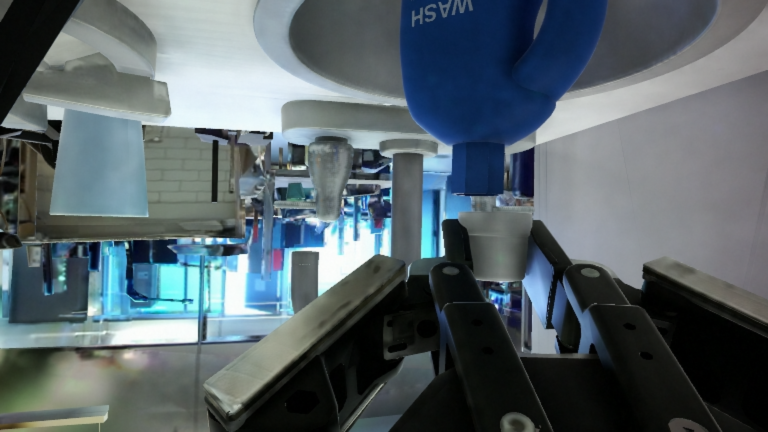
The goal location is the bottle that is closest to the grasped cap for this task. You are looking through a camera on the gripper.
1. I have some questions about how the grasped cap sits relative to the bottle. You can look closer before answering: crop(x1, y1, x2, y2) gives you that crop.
crop(420, 120, 590, 290)
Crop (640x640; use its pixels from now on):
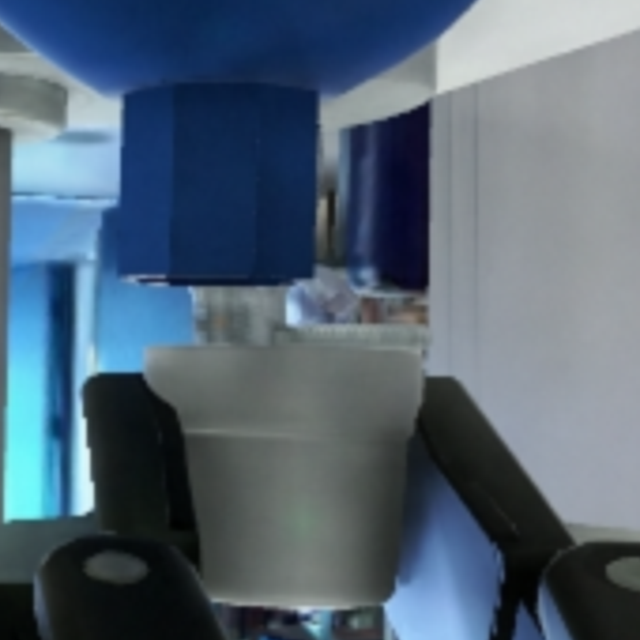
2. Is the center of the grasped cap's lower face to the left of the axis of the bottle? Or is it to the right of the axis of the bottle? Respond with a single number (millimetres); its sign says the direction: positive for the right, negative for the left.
+6.2
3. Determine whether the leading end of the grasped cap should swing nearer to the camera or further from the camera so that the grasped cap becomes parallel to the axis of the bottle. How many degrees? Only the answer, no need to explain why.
0°
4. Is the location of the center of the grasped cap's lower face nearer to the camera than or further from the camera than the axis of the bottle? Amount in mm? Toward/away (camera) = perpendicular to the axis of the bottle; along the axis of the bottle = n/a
Hard to tell from this view: probably between 18.0 mm nearer and 4.0 mm further. I'd look again from closer, or from another side.
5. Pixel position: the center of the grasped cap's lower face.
(281,348)
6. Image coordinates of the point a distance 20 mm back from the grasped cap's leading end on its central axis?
(276,563)
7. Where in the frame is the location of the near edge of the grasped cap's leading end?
(284,345)
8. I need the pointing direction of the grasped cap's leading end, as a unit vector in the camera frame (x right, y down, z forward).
[0.03, -1.00, 0.01]
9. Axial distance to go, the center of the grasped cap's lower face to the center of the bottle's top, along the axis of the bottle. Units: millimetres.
6.8 mm
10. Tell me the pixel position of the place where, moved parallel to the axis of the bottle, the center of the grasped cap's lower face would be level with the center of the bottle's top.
(282,275)
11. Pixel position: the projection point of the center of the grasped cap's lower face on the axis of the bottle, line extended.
(215,350)
